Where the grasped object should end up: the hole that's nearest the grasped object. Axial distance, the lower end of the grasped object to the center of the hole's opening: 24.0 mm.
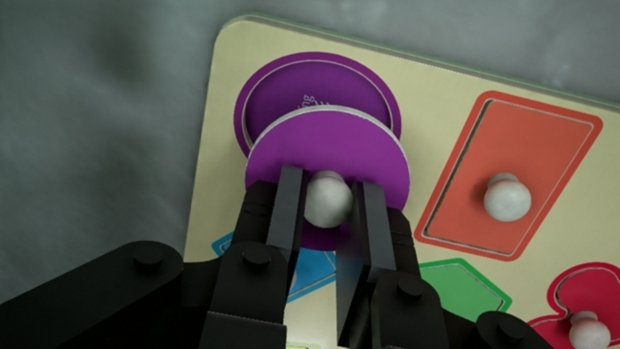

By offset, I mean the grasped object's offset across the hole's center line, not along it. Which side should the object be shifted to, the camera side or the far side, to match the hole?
The far side, 1 mm.
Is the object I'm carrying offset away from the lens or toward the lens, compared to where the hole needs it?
It's offset toward the lens.
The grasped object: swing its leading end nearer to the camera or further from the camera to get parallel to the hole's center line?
nearer
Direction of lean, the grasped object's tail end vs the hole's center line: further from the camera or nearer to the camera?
nearer
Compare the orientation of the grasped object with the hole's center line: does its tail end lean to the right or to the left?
right
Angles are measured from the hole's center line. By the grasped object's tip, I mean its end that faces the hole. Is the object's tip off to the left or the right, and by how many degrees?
The left, 2°
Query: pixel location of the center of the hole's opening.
[316, 128]
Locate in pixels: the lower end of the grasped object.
[327, 179]
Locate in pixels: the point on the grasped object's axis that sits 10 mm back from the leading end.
[326, 200]
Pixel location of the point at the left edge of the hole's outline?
[242, 120]
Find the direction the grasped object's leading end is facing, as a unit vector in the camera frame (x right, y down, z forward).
[0.04, -0.51, 0.86]
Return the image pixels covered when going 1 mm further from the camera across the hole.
2.9
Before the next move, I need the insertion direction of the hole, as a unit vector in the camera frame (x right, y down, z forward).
[0.08, -0.61, 0.79]
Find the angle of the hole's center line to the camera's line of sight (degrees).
34°
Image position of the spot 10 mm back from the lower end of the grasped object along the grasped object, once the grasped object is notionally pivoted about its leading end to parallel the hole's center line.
[324, 204]
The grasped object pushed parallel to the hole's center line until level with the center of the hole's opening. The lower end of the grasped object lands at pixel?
[331, 128]
